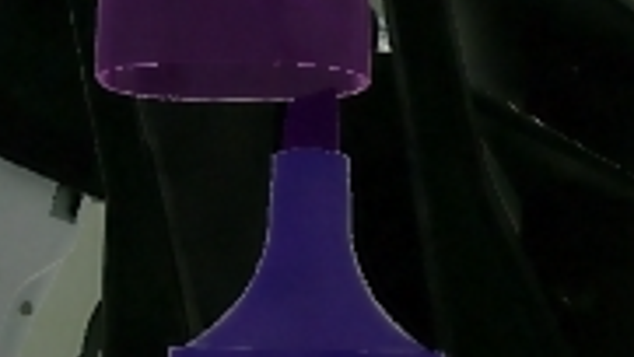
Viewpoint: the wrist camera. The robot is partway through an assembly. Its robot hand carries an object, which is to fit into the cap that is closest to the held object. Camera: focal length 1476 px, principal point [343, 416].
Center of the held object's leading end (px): [313, 87]
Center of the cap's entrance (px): [233, 82]
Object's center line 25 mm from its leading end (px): [308, 340]
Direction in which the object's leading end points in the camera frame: [0.02, -1.00, -0.04]
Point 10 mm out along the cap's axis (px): [231, 183]
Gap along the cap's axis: 0 mm
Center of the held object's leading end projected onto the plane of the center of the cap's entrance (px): [313, 85]
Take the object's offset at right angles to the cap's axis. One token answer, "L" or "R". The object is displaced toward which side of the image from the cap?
R
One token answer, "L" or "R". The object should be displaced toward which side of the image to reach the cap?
L
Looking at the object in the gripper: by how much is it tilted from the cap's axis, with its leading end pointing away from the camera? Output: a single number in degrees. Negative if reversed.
-3
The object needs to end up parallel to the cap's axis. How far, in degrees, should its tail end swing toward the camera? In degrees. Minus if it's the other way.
3
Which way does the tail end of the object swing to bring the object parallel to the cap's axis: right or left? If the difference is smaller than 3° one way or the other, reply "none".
none
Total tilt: 3°
